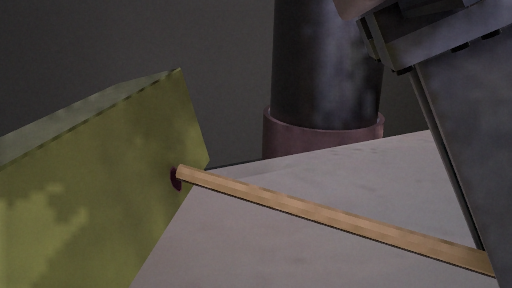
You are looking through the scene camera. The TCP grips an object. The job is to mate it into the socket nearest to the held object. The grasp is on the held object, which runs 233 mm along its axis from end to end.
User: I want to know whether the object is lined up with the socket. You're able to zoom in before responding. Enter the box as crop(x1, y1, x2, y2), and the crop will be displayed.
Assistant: crop(160, 110, 270, 220)
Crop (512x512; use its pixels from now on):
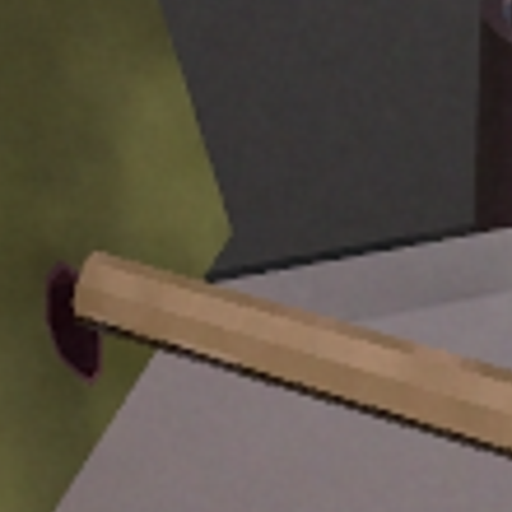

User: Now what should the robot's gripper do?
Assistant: Swing the object's tail end 28° toward the top of the picture and 8° toward the viewer, pivoting on its leading end. Move the object 2 mm toward the bottom of the picture and 3 mm away from the viewer. Then slide it straight in.

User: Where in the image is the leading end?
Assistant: (81, 289)

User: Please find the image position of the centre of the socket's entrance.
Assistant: (73, 326)

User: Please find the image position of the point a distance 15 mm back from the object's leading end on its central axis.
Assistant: (290, 351)

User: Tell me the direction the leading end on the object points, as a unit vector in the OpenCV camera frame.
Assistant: [-0.96, -0.28, 0.09]

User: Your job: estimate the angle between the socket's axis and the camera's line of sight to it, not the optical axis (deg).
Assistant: 67

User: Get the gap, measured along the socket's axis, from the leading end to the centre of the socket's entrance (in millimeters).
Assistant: 2

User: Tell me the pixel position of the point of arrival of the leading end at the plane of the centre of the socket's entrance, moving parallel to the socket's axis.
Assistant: (49, 295)

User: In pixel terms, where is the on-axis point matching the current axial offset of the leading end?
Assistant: (104, 320)

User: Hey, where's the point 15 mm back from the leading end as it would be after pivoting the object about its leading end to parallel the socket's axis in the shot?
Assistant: (287, 247)
